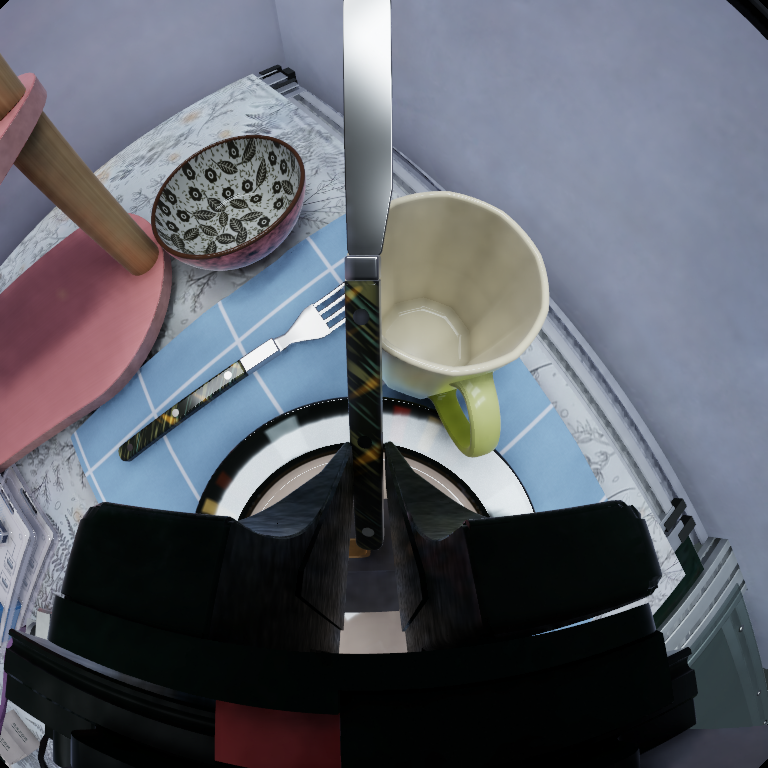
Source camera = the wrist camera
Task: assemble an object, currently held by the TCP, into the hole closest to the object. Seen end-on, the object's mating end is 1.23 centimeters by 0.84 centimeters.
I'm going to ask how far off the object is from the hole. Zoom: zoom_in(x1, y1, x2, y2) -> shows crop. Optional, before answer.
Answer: zoom_in(290, 470, 420, 600)
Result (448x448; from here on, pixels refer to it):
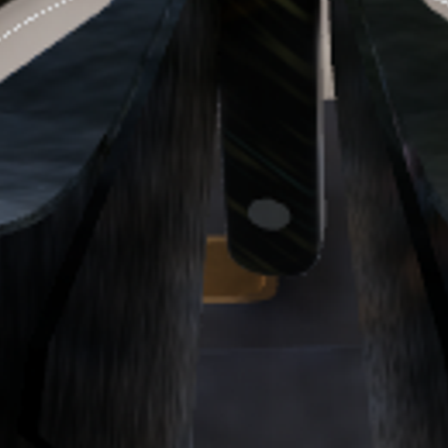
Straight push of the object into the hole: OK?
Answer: No. Twist the object 10 deg counterclockwise, as seen from its tail end. Move the object 9.0 mm left and 2.3 mm farther from the camera. Then guide it straight in.
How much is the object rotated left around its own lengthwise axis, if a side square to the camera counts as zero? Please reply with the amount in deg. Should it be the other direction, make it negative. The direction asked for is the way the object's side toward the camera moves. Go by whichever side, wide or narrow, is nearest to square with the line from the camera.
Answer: 10
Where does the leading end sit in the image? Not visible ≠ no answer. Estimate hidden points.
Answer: (276, 259)
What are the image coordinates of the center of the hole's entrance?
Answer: (210, 269)
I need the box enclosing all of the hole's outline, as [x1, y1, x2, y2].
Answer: [156, 241, 265, 297]
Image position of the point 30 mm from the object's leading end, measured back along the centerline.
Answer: (270, 91)
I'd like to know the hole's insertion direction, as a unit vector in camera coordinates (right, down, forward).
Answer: [0.00, 0.93, 0.36]
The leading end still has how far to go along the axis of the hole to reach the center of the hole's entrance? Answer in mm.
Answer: 3.7 mm
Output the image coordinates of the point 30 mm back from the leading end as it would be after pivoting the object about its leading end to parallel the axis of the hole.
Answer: (272, 89)
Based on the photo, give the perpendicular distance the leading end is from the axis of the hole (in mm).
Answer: 9.3 mm
